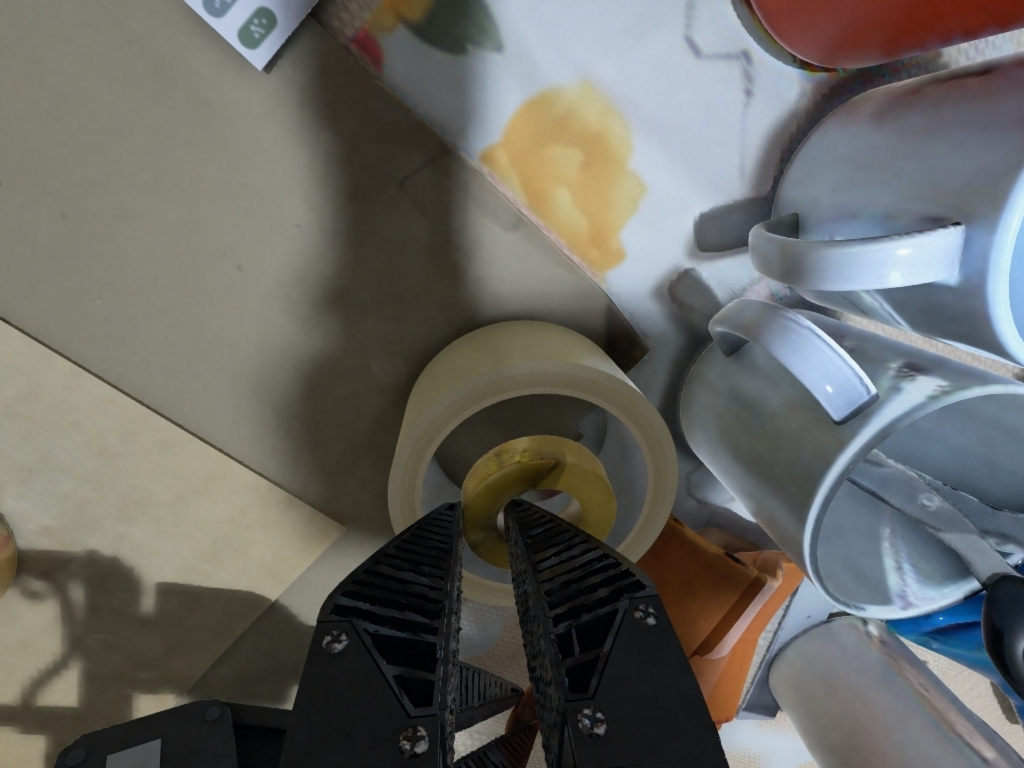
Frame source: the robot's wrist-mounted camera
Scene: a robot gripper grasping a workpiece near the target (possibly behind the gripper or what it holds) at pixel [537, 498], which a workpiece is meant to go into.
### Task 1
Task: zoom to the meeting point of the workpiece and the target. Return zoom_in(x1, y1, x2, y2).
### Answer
zoom_in(250, 230, 740, 720)
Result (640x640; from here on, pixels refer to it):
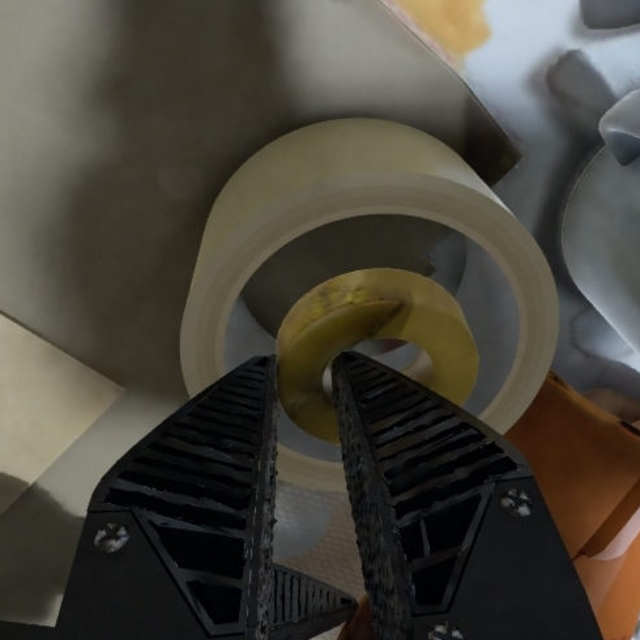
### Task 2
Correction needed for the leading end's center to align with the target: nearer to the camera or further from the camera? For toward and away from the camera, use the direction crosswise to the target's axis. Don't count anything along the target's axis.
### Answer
further
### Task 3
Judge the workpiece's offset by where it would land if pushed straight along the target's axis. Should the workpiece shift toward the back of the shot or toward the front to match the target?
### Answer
Toward the back
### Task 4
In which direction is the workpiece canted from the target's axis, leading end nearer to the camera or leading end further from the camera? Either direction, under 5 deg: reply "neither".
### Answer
nearer
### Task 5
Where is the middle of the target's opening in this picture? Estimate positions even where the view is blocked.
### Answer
(374, 350)
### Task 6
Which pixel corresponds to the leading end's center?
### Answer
(371, 343)
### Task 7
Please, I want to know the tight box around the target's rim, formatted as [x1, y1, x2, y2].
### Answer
[223, 213, 519, 464]
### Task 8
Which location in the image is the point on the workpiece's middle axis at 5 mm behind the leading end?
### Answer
(374, 358)
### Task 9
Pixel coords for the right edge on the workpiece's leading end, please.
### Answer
(465, 322)
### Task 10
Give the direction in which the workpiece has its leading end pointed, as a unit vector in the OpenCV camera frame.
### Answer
[-0.10, -0.51, 0.85]
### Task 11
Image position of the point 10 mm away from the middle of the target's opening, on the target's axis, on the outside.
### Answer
(381, 375)
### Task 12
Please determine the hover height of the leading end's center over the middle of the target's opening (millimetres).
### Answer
4
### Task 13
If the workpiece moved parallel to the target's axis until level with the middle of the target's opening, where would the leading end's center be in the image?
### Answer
(369, 334)
